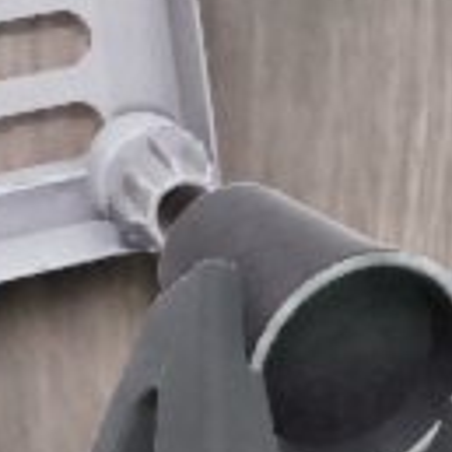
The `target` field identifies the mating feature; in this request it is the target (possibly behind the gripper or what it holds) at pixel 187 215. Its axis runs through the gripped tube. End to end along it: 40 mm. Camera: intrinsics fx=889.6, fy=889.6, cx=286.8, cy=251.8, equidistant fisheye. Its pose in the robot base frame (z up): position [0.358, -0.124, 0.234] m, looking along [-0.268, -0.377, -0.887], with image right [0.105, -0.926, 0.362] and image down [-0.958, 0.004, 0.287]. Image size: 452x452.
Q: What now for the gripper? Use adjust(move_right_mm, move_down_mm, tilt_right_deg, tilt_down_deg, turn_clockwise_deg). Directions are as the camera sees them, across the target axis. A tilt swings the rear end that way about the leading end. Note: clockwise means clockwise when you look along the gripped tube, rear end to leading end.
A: adjust(1.8, 2.1, -3, -2, 0)
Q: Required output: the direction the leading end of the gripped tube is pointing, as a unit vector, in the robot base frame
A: [0.02, 0.05, -1.00]
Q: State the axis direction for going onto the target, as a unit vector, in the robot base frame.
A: [0.00, 0.00, -1.00]
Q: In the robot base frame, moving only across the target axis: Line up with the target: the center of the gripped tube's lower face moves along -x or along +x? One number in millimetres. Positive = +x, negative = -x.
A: -1.9
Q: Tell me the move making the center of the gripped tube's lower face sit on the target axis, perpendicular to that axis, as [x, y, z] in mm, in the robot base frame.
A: [-1.9, -2.1, 0.0]
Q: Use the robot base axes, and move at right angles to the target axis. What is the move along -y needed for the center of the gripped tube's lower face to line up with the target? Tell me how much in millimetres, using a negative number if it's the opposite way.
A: +2.1
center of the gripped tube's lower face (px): [232, 258]
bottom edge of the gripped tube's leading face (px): [233, 330]
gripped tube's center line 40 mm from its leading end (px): [368, 378]
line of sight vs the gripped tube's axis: 28.1°
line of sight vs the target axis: 21.1°
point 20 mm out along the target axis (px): [221, 247]
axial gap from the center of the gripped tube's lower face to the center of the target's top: 31.7 mm
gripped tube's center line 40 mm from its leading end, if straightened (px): [353, 372]
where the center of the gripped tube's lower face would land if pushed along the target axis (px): [177, 204]
